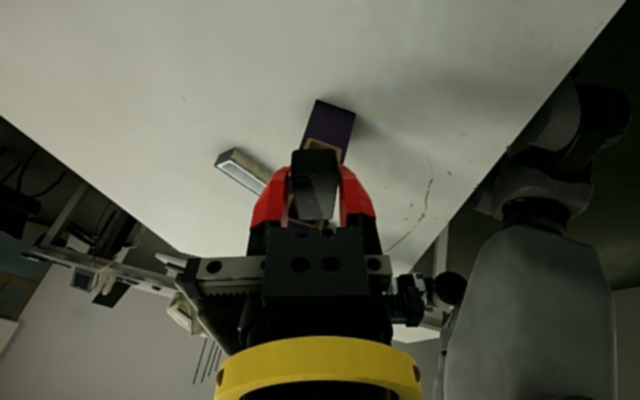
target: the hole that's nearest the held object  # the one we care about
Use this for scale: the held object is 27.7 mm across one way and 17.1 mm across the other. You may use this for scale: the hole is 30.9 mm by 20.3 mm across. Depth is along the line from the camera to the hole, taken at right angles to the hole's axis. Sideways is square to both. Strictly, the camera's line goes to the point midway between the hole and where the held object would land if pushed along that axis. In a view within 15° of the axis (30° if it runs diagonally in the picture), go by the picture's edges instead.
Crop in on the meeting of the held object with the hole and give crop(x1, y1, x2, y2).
crop(250, 130, 380, 260)
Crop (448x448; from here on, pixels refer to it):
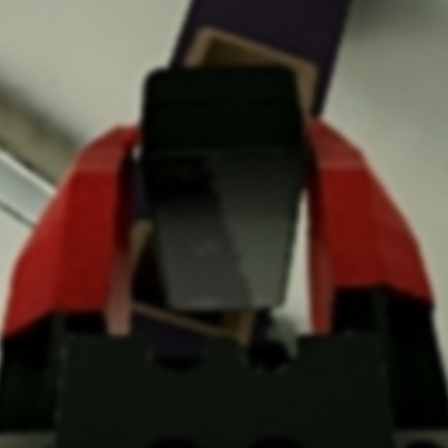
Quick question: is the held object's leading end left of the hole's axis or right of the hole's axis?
Right
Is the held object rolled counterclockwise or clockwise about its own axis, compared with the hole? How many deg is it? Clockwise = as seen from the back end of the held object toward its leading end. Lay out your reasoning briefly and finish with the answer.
Across its leading end, its midline runs from (172, 279) to (276, 276)
Matched to the hole, that would run from (174, 265) to (275, 290)
So it's rolled about 17° counterclockwise
Answer: Counterclockwise, 17°
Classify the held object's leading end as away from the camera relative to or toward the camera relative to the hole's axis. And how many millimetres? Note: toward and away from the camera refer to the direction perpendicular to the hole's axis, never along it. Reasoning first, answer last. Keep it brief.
Leading end at (224, 277), hole at (189, 280)
Gap along the axis ≈ 21.5 mm
Pushed straight in, it lands at (208, 309)
Its miss has a component of 17.3 px toward the camera
Scale that way ≈ 3.58 px/mm
Offset = 17.3 / 3.58 = 4.8 mm
Answer: Toward, 4.8 mm
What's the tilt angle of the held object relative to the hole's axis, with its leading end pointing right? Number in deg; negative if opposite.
9
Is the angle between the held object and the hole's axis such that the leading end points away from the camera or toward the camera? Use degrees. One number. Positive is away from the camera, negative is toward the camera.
9
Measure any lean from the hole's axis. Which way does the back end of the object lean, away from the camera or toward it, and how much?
Toward the camera, 9 degrees.
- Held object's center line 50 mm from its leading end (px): (223, 197)
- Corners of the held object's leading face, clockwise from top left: (172, 246), (275, 243), (278, 309), (173, 313)
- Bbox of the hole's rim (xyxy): [120, 228, 255, 334]
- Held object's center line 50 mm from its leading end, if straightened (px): (275, 182)
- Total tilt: 12°
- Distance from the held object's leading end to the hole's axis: 9.0 mm
